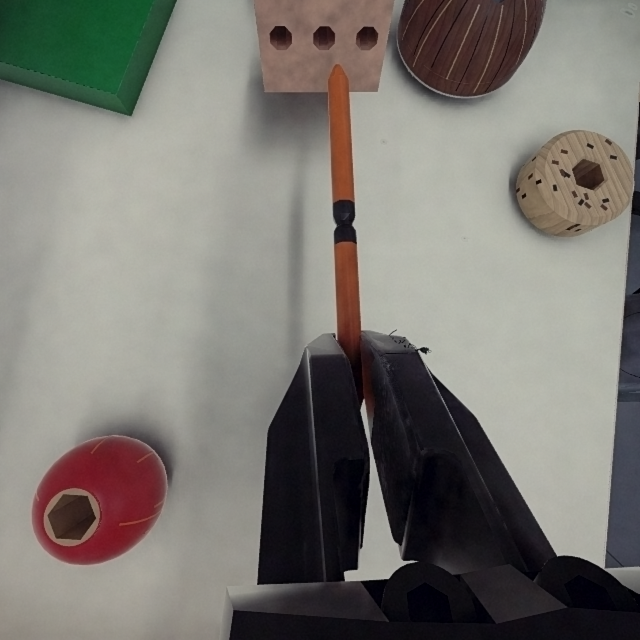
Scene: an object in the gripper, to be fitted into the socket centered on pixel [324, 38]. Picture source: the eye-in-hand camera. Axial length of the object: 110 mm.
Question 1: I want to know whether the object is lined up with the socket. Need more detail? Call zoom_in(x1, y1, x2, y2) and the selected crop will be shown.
zoom_in(270, 0, 460, 190)
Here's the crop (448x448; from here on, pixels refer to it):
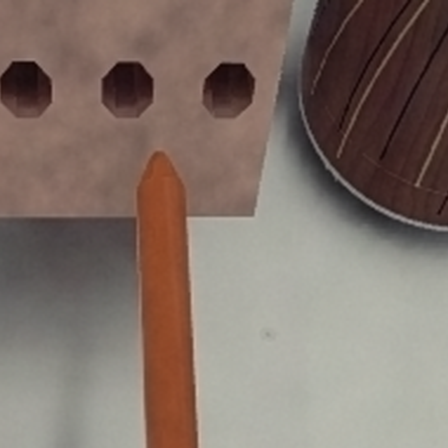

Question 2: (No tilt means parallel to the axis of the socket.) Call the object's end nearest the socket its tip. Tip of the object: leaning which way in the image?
Right

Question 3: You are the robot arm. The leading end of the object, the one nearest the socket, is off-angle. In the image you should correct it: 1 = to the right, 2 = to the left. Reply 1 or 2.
2

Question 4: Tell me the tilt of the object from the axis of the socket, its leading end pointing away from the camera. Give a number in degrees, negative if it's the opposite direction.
-10

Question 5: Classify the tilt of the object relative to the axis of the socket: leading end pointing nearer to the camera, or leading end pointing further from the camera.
nearer

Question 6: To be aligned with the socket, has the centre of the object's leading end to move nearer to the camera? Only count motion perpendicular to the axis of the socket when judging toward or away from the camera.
no

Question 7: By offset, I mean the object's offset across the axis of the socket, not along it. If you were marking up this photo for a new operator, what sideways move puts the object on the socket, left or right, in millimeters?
Left, 3.7 mm

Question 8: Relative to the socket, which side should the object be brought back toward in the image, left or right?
Left

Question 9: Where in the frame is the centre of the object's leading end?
(158, 159)

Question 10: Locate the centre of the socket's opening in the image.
(127, 91)

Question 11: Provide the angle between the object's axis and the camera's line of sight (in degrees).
44 degrees

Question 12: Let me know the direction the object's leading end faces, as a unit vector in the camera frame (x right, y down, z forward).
[-0.03, -0.98, 0.19]

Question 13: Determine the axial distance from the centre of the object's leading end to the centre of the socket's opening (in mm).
23.9 mm

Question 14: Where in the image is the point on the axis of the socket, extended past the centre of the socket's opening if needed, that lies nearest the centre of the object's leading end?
(135, 198)

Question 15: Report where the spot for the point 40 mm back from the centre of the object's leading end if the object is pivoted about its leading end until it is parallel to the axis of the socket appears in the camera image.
(178, 383)

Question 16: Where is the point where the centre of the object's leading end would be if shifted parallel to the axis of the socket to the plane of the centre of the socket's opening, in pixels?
(149, 51)
